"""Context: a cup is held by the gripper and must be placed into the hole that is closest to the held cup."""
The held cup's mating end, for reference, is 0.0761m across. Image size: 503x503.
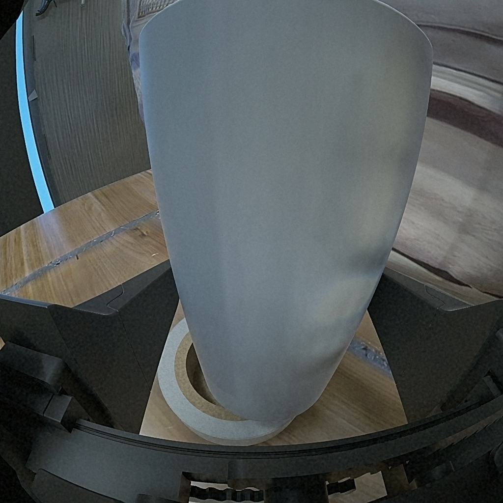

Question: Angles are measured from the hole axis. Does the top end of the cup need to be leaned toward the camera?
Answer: Yes
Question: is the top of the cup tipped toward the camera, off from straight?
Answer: no
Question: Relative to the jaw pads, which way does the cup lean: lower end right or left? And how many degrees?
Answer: 0°
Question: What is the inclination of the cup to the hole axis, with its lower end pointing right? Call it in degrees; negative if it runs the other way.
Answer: +2
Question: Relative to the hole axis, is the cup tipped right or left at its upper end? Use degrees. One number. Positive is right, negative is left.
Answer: -2
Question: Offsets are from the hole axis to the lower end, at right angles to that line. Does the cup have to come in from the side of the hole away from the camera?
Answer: No
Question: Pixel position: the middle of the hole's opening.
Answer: (236, 361)
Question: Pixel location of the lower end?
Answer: (266, 367)
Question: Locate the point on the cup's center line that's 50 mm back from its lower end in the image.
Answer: (272, 304)
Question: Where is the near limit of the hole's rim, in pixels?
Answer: (230, 408)
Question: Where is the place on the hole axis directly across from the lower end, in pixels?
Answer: (235, 334)
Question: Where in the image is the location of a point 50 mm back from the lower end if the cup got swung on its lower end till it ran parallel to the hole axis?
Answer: (276, 319)
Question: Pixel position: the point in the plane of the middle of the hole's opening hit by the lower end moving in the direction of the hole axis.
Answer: (261, 389)
